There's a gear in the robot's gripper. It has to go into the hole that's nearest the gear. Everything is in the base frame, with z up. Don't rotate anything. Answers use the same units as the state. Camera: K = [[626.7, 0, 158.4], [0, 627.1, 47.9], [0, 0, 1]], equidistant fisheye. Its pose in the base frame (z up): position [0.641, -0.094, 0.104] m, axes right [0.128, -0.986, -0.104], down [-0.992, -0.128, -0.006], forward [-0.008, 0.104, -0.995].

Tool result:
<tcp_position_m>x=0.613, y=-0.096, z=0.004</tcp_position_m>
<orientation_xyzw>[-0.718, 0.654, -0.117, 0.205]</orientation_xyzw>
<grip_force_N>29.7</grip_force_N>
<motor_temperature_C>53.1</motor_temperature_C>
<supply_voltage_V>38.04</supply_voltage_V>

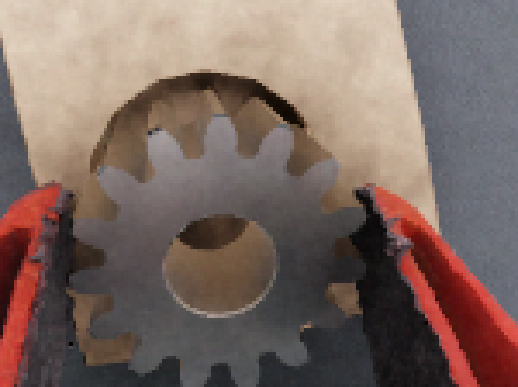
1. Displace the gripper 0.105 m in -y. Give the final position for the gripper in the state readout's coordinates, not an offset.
x=0.613, y=-0.201, z=0.004
